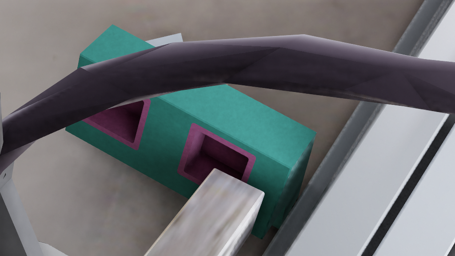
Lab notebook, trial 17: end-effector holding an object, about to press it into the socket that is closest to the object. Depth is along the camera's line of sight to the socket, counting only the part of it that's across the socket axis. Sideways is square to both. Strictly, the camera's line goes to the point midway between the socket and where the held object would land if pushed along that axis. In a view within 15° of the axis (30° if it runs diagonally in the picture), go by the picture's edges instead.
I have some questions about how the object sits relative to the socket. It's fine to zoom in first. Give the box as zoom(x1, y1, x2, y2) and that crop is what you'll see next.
zoom(150, 26, 380, 256)
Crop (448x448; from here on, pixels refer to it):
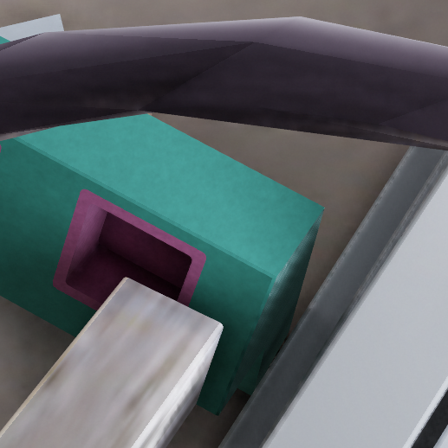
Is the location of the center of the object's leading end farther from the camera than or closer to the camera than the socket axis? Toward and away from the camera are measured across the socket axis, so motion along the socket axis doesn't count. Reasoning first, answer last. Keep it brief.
Leading end at (159, 341), socket at (127, 270)
Gap along the axis ≈ 9.4 mm
Pushed straight in, it lands at (180, 314)
Its miss has a component of 2.7 px farther from the camera
Scale that way ≈ 3.45 px/mm
Offset = 2.7 / 3.45 = 0.8 mm
Answer: Farther
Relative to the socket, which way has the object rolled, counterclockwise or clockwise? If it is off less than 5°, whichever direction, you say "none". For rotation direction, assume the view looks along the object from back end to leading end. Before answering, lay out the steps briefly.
Across its leading end, its midline runs from (110, 317) to (209, 366)
Matched to the socket, that would run from (111, 315) to (208, 368)
So it's rolled about 3° counterclockwise
Answer: none
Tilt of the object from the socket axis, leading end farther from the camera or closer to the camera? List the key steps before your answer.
Leading end at (159, 341)
20 mm back along its center line: (118, 398)
If it were straight, that would be at (114, 403)
The difference has a component of 6.2 px closer to the camera
At about 3.45 px/mm, that's 6.2 / 3.45 = 1.8 mm
Its back end leans asin(1.8 / 20) = 5° that way, so its leading end points farther from the camera
Answer: Farther
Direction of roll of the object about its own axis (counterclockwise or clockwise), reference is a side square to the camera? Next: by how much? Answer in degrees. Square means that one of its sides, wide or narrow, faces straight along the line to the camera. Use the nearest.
Counterclockwise, 14°
